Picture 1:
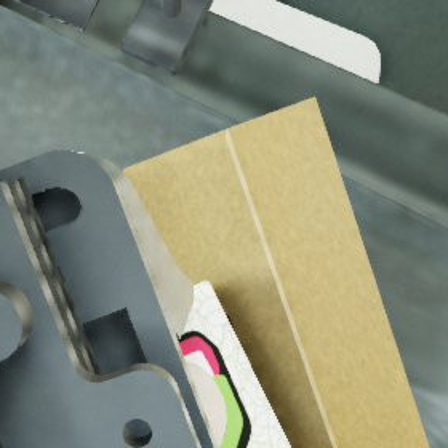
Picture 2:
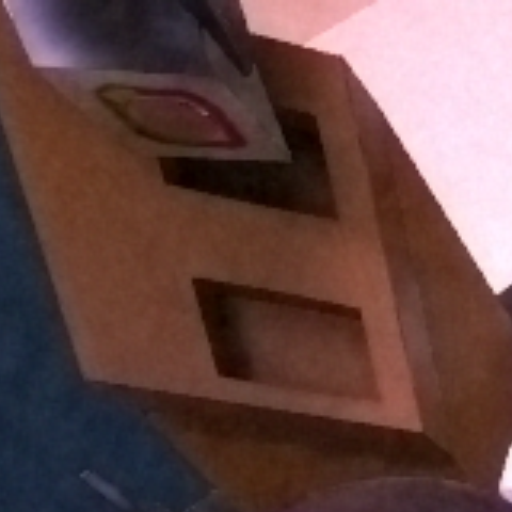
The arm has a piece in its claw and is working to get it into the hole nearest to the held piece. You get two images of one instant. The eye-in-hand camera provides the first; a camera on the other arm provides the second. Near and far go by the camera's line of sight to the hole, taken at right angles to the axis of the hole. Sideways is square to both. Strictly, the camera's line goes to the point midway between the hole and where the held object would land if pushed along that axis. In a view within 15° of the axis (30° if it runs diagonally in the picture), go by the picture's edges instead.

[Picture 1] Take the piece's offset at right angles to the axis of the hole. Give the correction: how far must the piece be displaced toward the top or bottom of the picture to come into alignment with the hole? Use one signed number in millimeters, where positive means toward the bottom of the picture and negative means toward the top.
+5 mm

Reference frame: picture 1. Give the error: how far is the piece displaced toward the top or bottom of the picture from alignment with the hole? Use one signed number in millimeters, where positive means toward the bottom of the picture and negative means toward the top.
-5 mm

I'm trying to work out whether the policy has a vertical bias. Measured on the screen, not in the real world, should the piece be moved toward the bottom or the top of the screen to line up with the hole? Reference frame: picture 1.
Bottom

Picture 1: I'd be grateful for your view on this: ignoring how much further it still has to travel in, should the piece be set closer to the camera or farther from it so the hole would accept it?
farther

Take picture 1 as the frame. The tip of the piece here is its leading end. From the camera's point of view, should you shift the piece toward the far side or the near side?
The far side

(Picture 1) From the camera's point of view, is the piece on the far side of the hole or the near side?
The near side

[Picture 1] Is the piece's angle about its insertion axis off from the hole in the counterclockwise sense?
Yes.

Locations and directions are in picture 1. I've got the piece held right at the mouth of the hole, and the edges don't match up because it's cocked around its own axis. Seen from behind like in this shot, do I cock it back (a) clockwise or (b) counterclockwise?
a
